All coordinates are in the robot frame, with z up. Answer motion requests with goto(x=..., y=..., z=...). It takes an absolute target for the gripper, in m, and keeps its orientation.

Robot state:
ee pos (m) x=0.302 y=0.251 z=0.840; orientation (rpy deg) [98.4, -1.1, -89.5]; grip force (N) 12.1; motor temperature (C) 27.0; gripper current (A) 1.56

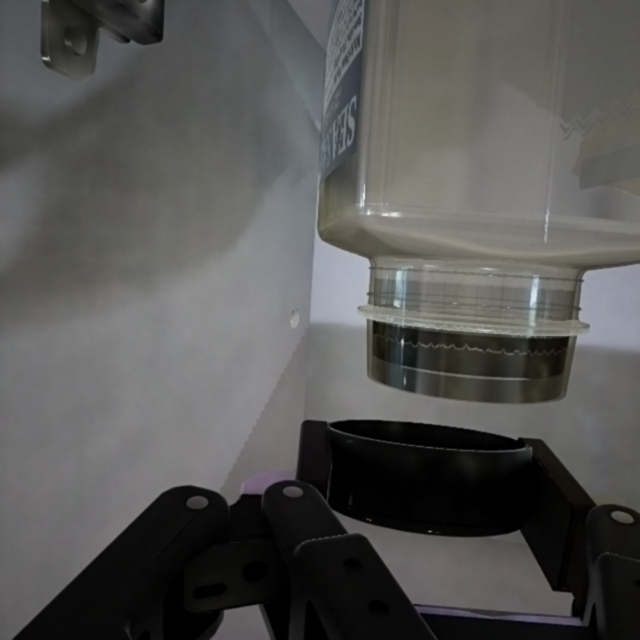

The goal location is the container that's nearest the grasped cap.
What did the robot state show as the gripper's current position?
x=0.302 y=0.251 z=0.840
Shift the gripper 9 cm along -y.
goto(x=0.302, y=0.161, z=0.840)
